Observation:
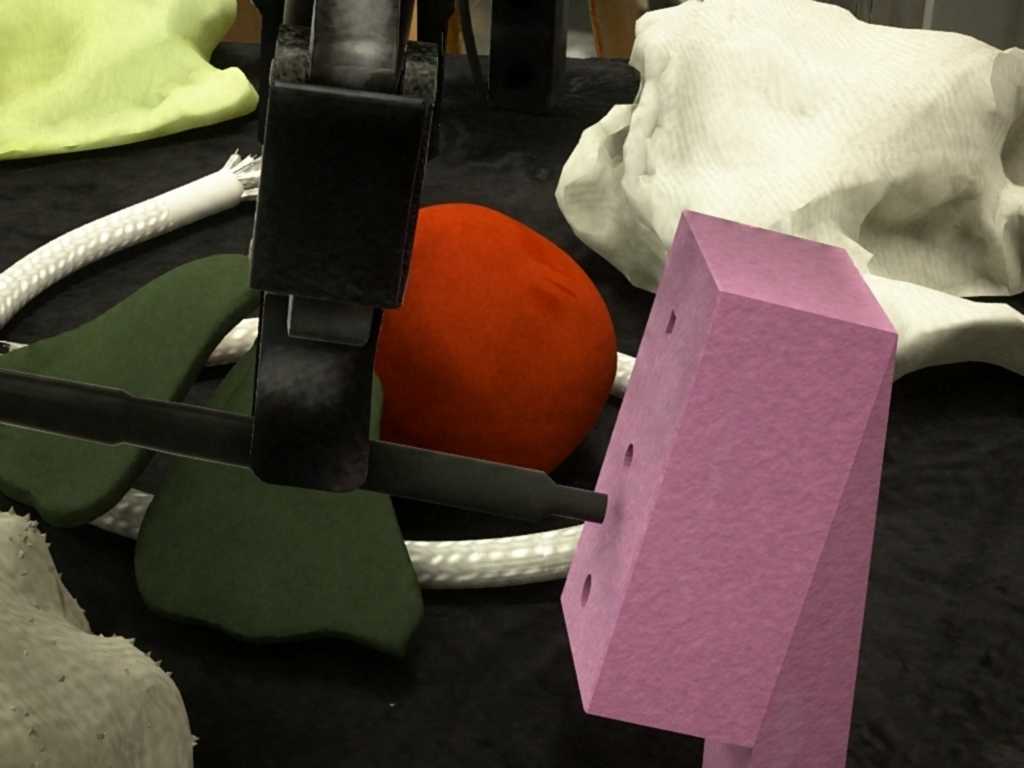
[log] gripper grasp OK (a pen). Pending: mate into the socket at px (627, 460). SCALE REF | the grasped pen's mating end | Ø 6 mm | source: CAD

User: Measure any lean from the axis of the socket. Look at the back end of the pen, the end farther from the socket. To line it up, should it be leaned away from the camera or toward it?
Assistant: Toward it
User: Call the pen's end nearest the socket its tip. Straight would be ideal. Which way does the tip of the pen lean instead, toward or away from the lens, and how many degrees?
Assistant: Toward the lens, 4°
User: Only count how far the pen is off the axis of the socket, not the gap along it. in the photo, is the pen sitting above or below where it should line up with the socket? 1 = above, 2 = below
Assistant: 2
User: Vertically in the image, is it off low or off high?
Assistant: Low
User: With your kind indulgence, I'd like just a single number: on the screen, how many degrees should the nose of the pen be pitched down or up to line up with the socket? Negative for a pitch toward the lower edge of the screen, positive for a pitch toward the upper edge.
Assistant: -2°
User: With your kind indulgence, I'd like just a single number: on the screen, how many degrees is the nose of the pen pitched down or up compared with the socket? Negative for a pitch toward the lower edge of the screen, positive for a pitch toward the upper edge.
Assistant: +2°
